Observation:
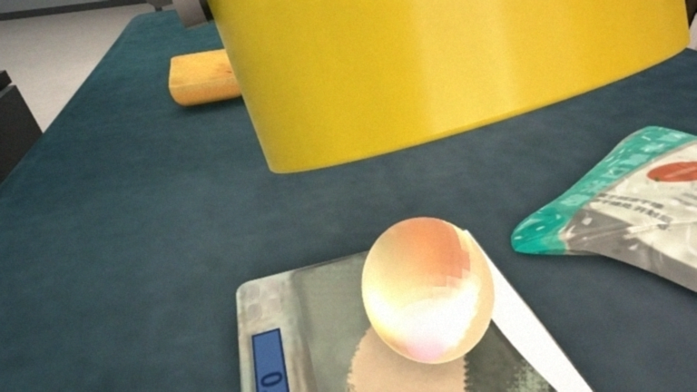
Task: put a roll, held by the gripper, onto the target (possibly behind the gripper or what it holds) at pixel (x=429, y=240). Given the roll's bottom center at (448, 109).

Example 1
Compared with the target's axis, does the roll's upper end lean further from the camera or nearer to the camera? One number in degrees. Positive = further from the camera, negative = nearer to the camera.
20

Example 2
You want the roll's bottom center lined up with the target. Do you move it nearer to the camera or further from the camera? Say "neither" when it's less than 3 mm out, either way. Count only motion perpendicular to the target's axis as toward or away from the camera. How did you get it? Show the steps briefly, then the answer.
Bottom at (448, 109), target at (429, 240)
Gap along the axis ≈ 50.7 mm
Pushed straight on, it lands at (437, 245)
Its miss has a component of 4.1 px nearer to the camera
Scale that way ≈ 1.95 px/mm
Offset = 4.1 / 1.95 = 2.1 mm
Answer: neither

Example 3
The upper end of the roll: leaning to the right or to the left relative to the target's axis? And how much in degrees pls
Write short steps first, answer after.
Bottom at (448, 109)
20 mm back along its center line: (429, 36)
If it were straight, that would be at (455, 33)
The difference has a component of 26.7 px to the left
At about 4.03 px/mm, that's 26.7 / 4.03 = 6.6 mm
Its upper end leans asin(6.6 / 20) = 19° that way, so its bottom points to the right
Answer: 19° left
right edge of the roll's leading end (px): (663, 43)
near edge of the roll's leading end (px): (413, 146)
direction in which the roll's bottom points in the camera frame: [0.31, 0.93, 0.20]
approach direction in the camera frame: [0.06, 0.81, 0.59]
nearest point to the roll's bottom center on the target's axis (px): (438, 106)
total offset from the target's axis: 3.5 mm
